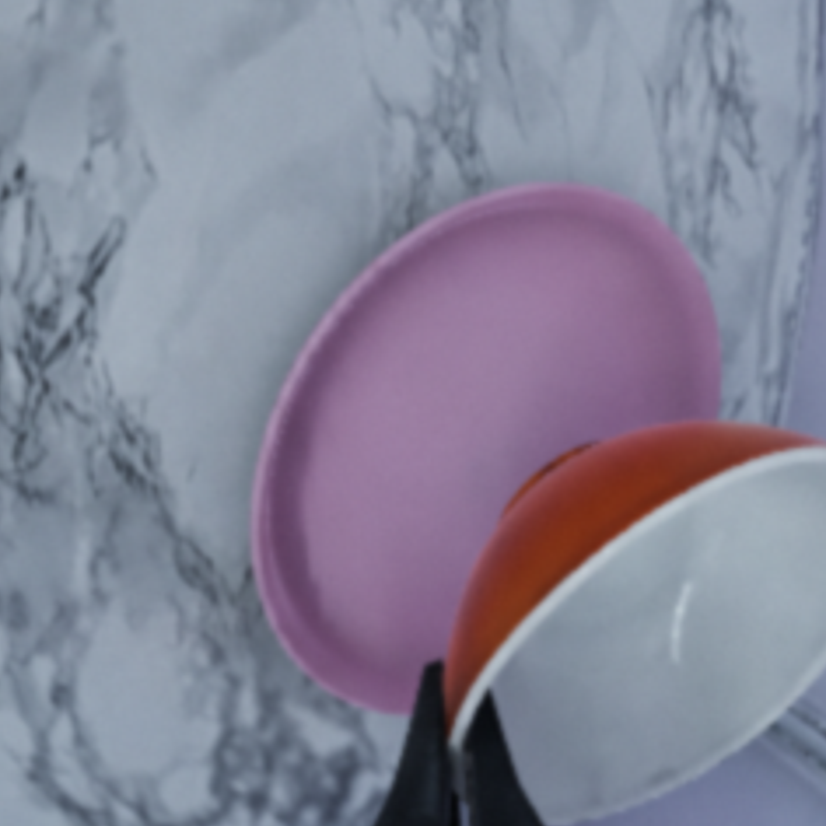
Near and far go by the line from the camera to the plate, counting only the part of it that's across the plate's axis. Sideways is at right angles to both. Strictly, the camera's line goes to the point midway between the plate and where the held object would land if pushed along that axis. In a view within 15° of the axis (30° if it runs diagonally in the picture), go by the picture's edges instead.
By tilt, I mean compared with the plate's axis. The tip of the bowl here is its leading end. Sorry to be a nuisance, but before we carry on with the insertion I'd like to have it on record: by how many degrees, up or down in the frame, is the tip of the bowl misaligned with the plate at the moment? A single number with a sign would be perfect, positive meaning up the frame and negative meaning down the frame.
+13°
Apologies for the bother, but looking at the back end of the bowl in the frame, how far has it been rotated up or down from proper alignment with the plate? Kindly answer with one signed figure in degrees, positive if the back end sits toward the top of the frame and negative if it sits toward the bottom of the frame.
-13°
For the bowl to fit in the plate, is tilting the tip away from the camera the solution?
No
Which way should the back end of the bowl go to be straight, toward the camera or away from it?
Away from the camera, by 8°.
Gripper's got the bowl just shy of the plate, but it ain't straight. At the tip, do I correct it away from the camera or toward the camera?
Toward
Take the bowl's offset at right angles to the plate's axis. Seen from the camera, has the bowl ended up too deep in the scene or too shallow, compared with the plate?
Too shallow
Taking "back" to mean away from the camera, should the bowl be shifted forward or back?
back
